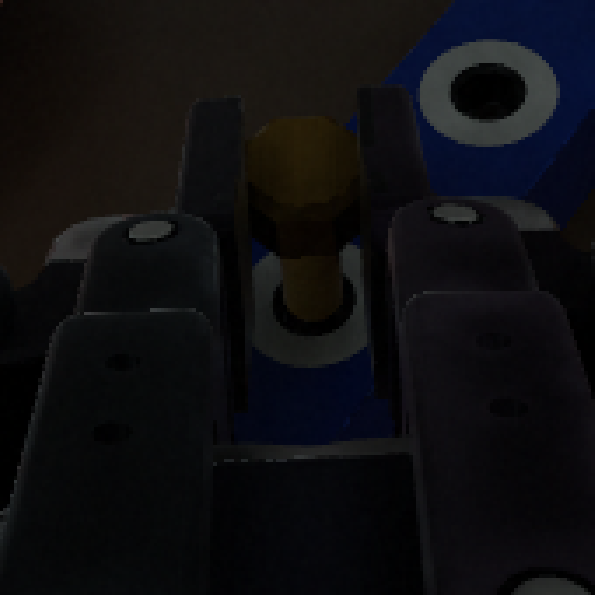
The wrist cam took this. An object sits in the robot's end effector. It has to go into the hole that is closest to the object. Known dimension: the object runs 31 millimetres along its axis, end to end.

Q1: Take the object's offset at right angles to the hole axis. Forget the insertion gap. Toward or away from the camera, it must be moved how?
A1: Away from the camera
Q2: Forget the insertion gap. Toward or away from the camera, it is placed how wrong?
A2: Too much toward the camera
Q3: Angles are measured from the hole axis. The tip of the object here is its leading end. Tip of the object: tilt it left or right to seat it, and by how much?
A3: Right by 5°
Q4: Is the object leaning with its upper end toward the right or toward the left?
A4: Its upper end is leaning toward the right.
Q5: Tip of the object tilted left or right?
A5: Left
